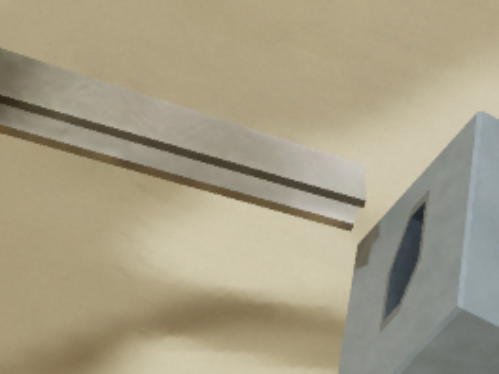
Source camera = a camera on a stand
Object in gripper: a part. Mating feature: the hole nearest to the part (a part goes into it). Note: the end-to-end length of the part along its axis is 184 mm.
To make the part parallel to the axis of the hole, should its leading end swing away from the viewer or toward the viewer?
away

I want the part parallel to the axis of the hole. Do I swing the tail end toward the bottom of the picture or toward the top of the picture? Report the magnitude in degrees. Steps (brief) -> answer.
Leading end at [365, 200]
30 mm back along its center line: [129, 131]
If it were straight, that would be at [149, 93]
The difference has a component of 42.5 px toward the bottom of the picture
At about 8.34 px/mm, that's 42.5 / 8.34 = 5.1 mm
Its tail end leans asin(5.1 / 30) = 10° that way, so its leading end points toward the top of the picture
So: 10 deg up

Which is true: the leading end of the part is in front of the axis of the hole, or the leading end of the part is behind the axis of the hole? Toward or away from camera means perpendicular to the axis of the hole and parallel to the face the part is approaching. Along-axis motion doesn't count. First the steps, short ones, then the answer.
Leading end at [365, 200], hole at [404, 259]
Gap along the axis ≈ 6.4 mm
Pushed straight in, it lands at [409, 221]
Its miss has a component of 13.0 px away from the viewer
Scale that way ≈ 2.59 px/mm
Offset = 13.0 / 2.59 = 5.0 mm
So: behind
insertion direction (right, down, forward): [0.83, 0.44, 0.33]
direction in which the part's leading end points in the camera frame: [0.95, 0.29, 0.14]
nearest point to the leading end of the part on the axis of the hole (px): [360, 238]
